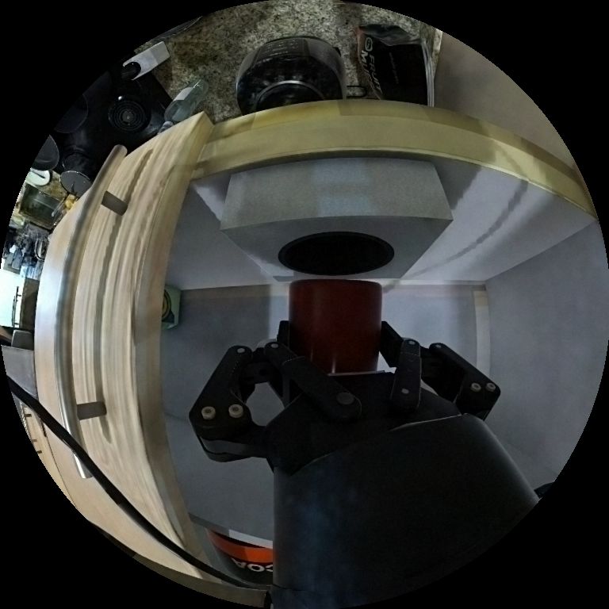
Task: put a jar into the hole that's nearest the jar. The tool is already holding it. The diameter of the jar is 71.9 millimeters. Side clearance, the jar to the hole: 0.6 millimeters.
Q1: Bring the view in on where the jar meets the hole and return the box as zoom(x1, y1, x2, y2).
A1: zoom(250, 210, 460, 420)
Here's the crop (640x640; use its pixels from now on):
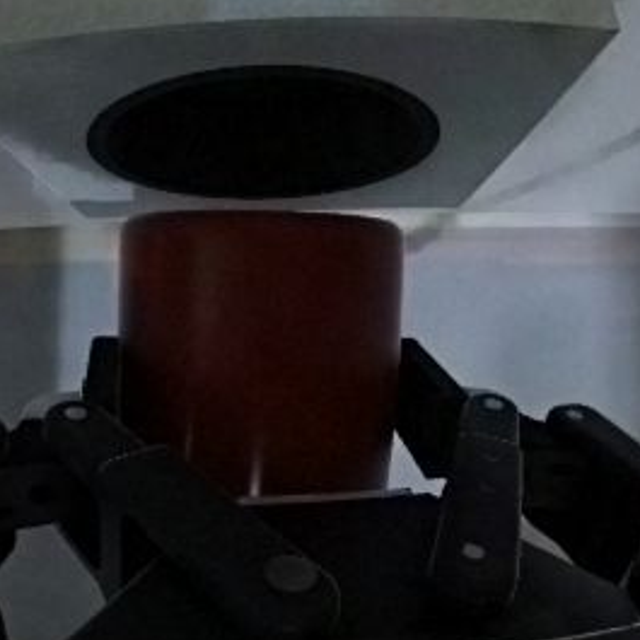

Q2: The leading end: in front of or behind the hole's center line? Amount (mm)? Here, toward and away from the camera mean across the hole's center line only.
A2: 17.3 mm behind

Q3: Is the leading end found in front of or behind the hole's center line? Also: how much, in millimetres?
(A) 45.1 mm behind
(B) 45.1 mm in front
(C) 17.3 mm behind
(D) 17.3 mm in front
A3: C

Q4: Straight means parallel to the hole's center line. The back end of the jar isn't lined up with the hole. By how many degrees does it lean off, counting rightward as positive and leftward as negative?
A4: -3°

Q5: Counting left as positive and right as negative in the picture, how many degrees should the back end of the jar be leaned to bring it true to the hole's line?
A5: -3°

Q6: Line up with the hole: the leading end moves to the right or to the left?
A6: right

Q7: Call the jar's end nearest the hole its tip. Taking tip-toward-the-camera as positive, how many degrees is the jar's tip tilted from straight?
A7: 12 degrees

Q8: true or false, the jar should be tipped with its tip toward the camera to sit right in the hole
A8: false

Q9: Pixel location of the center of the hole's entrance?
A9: (263, 149)

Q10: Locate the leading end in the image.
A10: (262, 217)

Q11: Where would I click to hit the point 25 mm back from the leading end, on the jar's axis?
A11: (259, 316)

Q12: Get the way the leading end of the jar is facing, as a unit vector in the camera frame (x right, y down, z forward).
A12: [0.02, -1.00, -0.06]

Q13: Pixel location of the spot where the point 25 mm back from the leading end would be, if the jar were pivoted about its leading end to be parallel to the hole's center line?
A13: (264, 316)

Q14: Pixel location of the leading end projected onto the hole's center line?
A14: (265, 197)

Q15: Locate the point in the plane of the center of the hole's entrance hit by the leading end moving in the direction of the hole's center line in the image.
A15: (260, 173)
